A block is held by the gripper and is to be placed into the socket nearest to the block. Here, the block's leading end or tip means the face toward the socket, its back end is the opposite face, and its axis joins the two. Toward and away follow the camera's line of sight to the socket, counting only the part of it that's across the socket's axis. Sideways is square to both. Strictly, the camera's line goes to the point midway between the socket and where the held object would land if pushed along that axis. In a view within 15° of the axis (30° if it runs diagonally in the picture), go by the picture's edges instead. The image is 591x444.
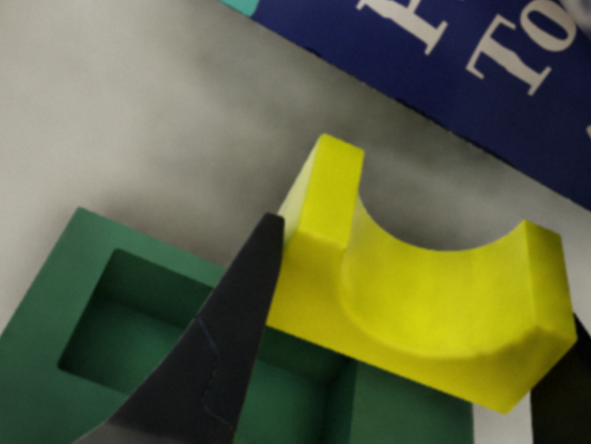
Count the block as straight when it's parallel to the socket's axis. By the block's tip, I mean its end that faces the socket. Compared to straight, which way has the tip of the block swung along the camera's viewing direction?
Away from the camera
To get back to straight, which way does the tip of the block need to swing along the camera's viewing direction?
Toward the camera
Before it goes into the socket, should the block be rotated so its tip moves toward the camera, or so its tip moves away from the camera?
It should be rotated so its tip moves toward the camera.
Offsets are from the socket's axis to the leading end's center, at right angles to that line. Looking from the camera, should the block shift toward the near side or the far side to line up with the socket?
Near side
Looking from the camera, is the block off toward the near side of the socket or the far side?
Far side
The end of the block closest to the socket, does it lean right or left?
It leans right.
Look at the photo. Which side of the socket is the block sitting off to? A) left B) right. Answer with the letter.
B
